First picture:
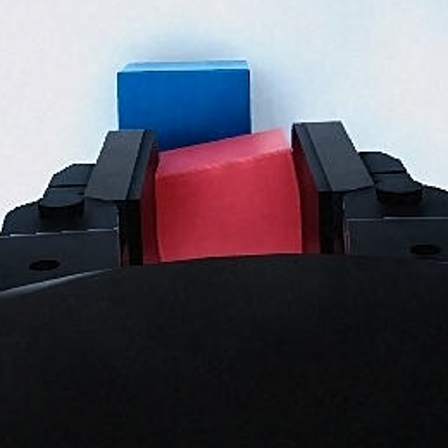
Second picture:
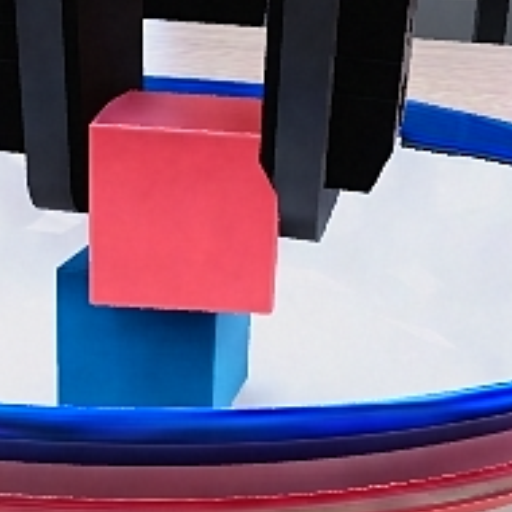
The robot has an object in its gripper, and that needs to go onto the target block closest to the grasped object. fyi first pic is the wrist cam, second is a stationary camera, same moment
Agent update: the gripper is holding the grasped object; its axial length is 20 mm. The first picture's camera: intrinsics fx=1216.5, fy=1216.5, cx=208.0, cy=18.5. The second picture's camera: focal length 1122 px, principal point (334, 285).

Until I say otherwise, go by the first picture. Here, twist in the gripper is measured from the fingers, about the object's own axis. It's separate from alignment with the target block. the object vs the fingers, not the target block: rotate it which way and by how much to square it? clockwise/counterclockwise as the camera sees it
clockwise, 9°

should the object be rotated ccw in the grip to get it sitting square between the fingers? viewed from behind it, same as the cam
no

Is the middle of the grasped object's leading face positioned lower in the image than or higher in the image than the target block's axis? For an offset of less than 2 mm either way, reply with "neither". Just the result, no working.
Lower

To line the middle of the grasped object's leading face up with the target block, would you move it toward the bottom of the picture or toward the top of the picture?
Up

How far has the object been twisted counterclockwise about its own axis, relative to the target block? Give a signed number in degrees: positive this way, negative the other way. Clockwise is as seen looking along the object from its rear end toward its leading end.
10

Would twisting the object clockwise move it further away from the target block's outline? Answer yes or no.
No
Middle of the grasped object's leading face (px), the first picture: (231, 203)
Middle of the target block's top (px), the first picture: (184, 137)
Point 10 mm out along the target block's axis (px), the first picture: (182, 146)
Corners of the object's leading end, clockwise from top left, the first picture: (151, 153), (283, 126), (310, 253), (179, 280)
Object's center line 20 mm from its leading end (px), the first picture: (231, 234)
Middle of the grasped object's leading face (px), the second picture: (190, 280)
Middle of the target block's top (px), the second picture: (160, 253)
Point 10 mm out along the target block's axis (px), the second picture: (162, 176)
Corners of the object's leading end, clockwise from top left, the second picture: (117, 249), (277, 258), (273, 316), (88, 305)
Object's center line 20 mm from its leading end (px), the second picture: (194, 113)
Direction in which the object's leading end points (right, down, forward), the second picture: [-0.07, 0.94, 0.34]
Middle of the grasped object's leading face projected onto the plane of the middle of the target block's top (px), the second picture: (190, 284)
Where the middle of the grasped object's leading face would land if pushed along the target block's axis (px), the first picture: (231, 203)
